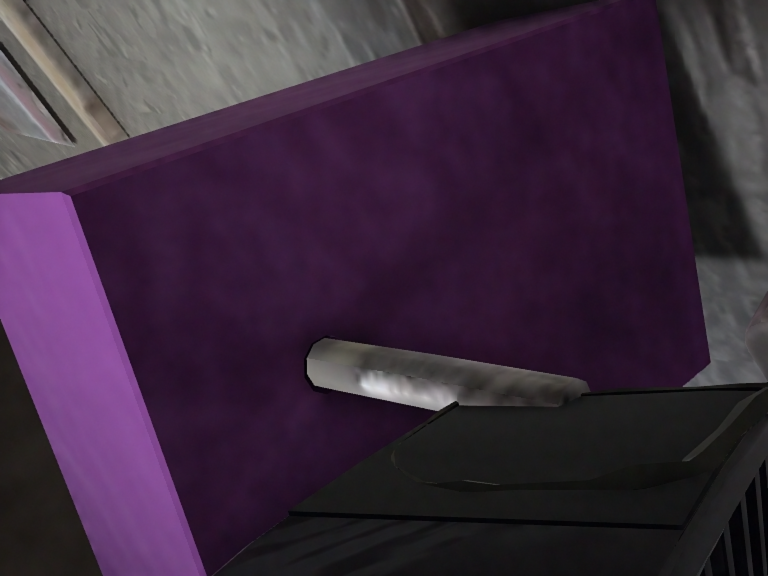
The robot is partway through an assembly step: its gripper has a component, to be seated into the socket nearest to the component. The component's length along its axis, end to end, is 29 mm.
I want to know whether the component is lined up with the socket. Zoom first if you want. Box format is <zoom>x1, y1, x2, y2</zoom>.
<zoom>180, 160, 580, 560</zoom>
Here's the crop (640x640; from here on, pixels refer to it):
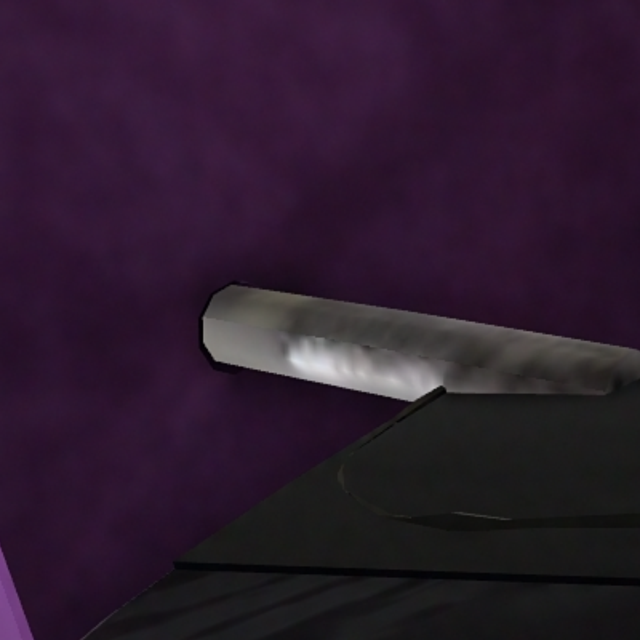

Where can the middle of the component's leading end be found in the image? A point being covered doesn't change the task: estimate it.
[232, 324]

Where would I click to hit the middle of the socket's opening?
[235, 327]

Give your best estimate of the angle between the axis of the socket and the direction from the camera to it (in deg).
39 degrees

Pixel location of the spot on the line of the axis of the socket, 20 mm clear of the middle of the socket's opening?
[474, 376]

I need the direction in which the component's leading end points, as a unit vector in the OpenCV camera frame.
[-0.70, -0.07, 0.71]

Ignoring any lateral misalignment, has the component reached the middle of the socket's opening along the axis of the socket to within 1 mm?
Yes

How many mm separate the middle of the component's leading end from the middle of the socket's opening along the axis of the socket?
0.4 mm

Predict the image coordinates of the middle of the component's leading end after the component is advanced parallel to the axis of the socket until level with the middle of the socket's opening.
[228, 323]

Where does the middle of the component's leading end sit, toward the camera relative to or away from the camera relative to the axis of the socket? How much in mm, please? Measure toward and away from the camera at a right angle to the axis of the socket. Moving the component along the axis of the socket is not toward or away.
Toward, 0.7 mm

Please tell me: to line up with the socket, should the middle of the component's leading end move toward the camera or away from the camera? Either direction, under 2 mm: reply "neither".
neither

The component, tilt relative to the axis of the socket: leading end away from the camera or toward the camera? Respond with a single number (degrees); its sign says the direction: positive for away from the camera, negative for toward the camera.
-3
